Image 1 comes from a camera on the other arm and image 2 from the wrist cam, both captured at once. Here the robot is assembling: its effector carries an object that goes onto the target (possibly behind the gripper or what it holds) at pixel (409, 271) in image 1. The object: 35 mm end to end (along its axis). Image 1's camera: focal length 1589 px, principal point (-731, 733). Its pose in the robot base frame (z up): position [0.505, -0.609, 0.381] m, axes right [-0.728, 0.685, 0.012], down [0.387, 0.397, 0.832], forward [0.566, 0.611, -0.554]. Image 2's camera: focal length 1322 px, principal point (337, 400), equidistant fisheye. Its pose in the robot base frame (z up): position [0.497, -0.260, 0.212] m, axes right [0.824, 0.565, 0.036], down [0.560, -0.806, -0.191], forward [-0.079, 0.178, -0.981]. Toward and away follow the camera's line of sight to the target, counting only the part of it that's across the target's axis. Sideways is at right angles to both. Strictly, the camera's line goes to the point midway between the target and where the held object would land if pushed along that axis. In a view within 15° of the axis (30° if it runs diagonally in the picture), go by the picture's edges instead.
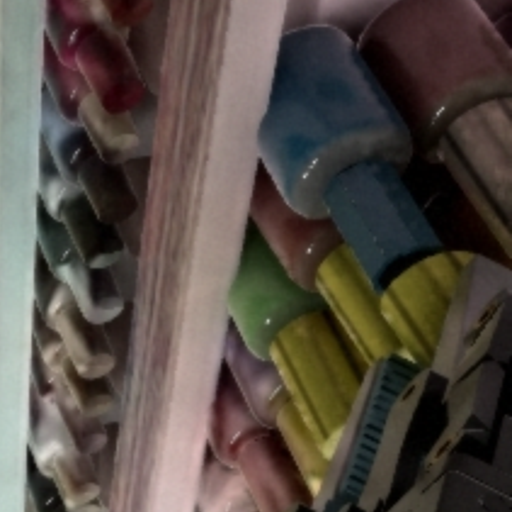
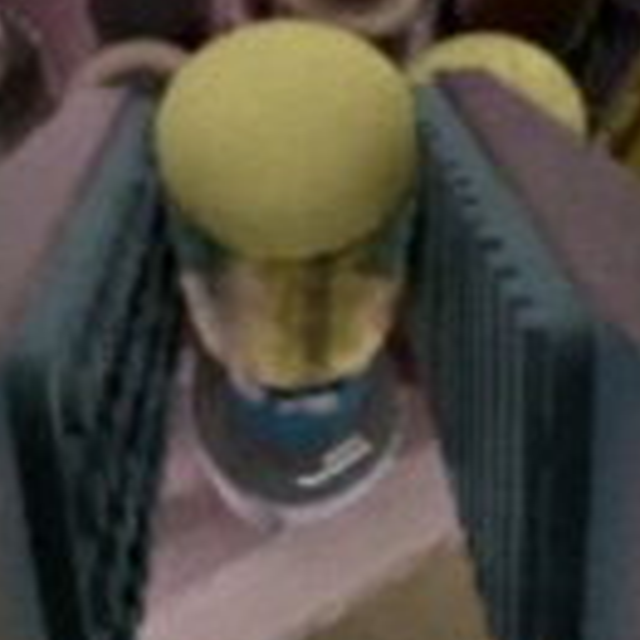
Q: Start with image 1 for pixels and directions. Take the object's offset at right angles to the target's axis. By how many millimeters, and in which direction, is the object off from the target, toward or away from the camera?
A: 2 mm away from the camera
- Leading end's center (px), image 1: (428, 285)
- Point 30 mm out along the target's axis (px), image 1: (462, 359)
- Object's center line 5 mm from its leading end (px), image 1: (438, 299)
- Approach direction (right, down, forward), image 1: [-0.01, -0.83, 0.55]
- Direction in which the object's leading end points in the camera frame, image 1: [-0.08, -0.83, 0.56]
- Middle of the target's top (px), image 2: (297, 326)
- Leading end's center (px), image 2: (293, 287)
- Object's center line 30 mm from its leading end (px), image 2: (288, 160)
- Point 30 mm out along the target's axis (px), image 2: (299, 235)
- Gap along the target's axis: 5 mm
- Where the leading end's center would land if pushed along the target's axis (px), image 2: (292, 301)
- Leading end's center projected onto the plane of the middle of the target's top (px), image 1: (420, 271)
